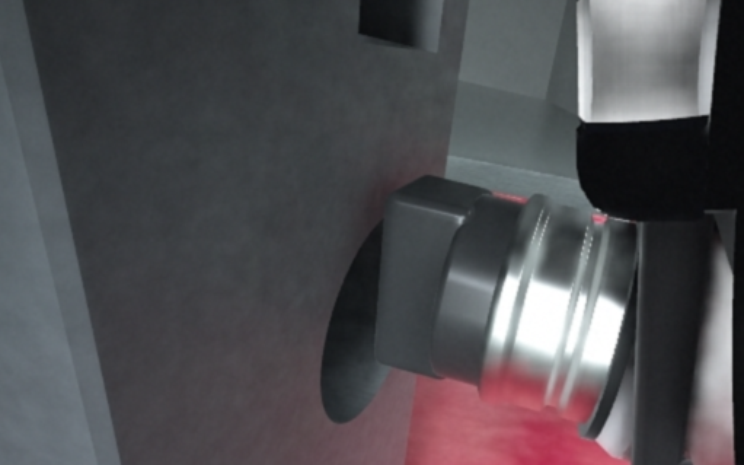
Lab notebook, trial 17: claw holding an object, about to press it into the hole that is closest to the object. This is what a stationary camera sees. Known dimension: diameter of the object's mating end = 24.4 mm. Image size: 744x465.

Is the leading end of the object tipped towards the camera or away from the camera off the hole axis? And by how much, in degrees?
Away, 1 degree
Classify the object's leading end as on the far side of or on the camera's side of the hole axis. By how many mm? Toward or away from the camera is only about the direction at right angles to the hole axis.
Camera's side, 6 mm
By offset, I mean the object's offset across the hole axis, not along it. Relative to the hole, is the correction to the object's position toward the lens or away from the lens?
Away from the lens
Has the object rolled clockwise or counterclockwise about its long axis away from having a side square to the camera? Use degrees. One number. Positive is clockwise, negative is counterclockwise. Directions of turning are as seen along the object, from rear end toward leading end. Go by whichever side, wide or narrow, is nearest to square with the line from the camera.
-27
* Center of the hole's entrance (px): (380, 315)
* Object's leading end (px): (396, 267)
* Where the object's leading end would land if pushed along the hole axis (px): (377, 262)
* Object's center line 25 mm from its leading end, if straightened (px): (601, 323)
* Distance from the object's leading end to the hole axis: 9 mm
